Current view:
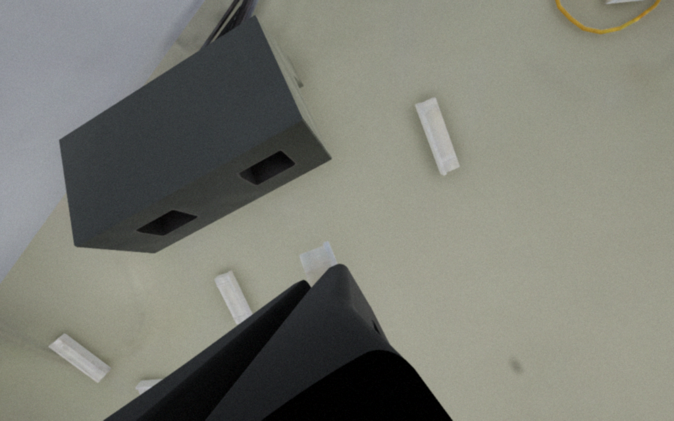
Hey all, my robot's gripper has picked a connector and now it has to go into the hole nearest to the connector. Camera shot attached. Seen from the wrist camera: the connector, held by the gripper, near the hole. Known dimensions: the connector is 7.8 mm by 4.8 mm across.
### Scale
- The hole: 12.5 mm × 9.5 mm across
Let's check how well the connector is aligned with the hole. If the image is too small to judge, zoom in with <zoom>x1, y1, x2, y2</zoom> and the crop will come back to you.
<zoom>190, 100, 410, 320</zoom>
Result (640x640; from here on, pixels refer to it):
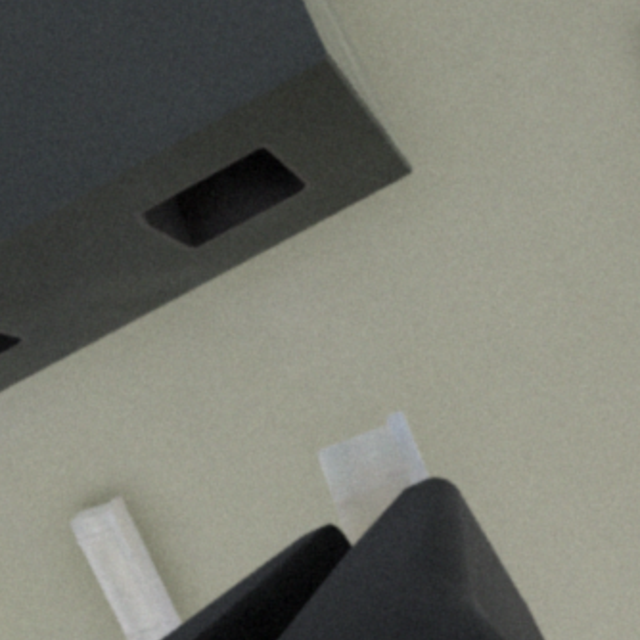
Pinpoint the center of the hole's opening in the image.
(225, 201)
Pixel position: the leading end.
(359, 433)
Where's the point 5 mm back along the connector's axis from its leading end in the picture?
(380, 488)
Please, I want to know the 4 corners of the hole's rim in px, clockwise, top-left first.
(134, 217), (263, 146), (308, 187), (193, 249)
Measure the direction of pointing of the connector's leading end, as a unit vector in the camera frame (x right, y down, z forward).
[-0.38, -0.87, 0.33]
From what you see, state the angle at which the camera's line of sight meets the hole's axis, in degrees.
61°
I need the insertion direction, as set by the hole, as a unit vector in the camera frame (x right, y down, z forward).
[-0.39, -0.87, 0.30]
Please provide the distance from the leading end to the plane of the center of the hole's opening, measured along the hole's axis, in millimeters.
23 mm
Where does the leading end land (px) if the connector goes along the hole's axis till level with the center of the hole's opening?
(268, 208)
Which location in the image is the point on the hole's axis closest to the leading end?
(317, 439)
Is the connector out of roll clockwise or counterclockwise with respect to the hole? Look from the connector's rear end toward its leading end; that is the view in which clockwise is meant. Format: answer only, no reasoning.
Clockwise
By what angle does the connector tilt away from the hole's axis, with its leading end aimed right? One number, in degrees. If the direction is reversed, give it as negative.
1
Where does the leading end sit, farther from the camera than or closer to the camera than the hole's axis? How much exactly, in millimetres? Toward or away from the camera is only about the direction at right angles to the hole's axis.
Farther, 4 mm
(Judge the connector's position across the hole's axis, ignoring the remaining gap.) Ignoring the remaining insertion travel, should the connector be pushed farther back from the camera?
No.
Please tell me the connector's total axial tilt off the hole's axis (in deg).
2°
